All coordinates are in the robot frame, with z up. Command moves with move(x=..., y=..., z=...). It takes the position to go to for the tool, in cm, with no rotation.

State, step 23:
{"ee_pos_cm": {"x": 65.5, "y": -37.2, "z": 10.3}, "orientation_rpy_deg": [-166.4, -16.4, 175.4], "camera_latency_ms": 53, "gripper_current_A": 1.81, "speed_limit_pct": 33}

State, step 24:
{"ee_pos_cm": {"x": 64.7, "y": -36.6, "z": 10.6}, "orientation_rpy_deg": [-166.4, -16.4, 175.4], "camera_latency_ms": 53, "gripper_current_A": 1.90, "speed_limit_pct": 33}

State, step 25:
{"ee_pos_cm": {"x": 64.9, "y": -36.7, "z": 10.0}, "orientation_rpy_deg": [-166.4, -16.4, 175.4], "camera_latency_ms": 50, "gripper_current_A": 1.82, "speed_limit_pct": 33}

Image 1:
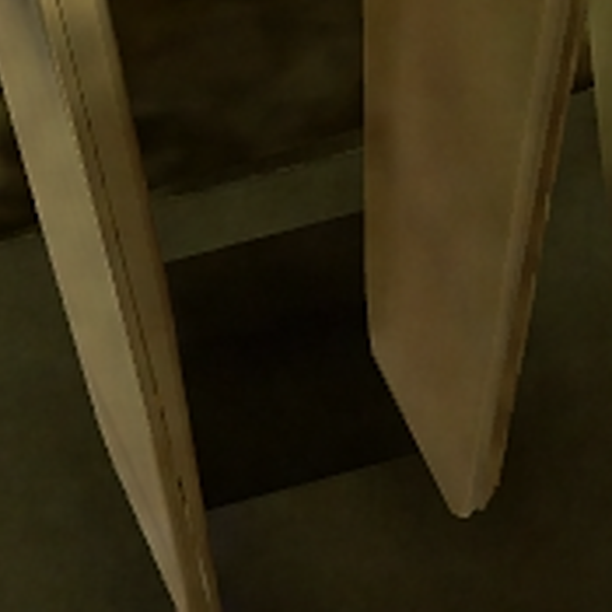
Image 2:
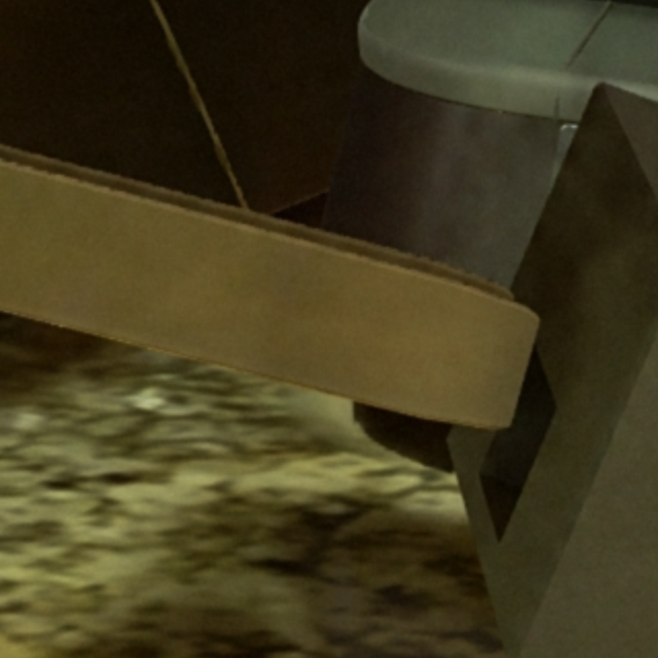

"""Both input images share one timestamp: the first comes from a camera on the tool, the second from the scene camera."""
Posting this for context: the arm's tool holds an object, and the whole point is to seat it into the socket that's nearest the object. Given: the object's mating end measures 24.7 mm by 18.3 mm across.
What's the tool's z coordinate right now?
10.0 cm
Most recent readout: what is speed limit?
33%
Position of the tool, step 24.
{"x": 64.7, "y": -36.6, "z": 10.6}
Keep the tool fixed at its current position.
move(x=64.9, y=-36.7, z=10.0)
